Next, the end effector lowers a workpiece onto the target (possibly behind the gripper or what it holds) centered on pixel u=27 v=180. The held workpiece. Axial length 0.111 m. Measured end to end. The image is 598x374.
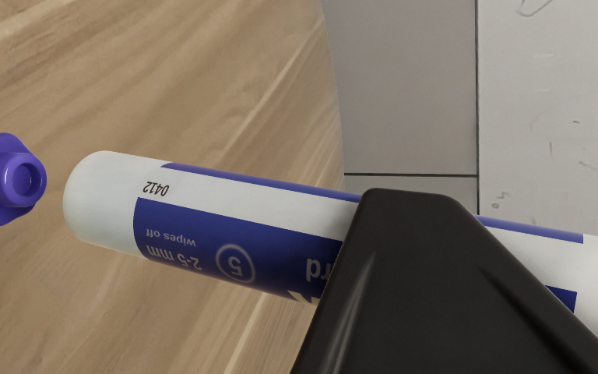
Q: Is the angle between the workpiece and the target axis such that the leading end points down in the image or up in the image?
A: Up

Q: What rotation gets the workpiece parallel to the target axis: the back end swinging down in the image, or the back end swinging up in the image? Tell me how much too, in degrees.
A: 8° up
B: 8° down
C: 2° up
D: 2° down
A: A

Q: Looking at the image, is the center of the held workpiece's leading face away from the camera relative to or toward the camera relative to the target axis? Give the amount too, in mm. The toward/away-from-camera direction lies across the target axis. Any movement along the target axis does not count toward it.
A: 0 mm

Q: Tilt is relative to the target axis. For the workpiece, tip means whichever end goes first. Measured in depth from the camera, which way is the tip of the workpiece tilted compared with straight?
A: Away from the camera

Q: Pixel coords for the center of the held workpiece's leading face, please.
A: (100, 196)

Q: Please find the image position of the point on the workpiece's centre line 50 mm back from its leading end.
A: (348, 252)

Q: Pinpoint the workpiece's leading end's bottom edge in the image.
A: (93, 242)

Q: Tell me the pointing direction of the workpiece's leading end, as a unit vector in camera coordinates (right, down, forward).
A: [-0.89, -0.16, 0.42]

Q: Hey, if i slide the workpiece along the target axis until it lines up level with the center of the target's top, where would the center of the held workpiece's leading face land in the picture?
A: (25, 194)

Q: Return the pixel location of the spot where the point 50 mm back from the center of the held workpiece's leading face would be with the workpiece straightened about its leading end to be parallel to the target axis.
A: (358, 206)

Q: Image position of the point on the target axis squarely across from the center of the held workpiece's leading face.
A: (101, 181)

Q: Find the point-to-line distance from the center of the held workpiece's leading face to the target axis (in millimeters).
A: 3 mm
